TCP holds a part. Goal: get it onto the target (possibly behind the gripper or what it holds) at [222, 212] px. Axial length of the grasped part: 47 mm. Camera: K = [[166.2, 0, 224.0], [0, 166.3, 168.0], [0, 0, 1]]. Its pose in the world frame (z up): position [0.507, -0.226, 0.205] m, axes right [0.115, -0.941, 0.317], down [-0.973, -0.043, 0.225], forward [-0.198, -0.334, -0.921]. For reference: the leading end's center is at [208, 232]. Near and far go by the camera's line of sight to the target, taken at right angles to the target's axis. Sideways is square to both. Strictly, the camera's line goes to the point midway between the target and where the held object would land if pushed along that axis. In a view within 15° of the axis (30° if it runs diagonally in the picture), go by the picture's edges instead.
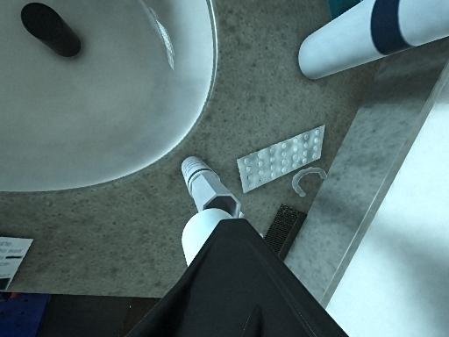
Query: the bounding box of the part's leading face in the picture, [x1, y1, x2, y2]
[181, 207, 232, 255]
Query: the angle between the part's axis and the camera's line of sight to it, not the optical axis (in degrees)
37 degrees
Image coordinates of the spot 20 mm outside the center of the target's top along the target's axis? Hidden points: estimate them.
[234, 231]
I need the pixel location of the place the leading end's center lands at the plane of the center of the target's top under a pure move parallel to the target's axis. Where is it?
[206, 227]
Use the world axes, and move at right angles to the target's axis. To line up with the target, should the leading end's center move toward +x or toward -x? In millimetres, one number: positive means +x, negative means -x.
9.4
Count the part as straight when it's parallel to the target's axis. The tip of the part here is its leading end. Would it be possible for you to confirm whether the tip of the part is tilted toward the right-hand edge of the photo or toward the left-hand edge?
It is tilted toward the left-hand edge.
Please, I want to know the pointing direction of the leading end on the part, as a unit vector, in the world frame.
[-0.03, 0.07, -1.00]
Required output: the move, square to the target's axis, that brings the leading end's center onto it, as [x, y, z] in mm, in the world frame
[9.4, -8.1, 0.0]
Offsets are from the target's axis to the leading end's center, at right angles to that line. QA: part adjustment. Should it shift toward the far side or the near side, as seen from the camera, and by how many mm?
Near side, 4.1 mm
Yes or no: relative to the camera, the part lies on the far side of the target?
Yes
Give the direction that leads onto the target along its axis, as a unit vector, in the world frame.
[0.00, 0.00, -1.00]
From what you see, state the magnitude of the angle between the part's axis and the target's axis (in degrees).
4 degrees
